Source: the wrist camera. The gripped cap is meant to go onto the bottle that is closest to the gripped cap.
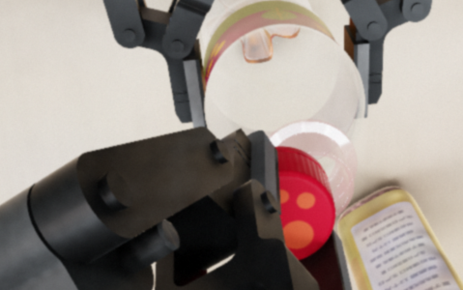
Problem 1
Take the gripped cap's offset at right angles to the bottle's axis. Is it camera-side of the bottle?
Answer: Yes.
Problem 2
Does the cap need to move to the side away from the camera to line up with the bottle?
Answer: Yes
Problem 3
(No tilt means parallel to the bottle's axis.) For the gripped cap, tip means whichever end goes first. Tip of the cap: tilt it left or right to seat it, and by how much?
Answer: Left by 1.7°
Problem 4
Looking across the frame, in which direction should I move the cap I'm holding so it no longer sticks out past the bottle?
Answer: To the right.
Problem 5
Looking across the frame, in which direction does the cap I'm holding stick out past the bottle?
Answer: To the left.
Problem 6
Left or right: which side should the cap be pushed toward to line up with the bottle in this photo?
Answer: right
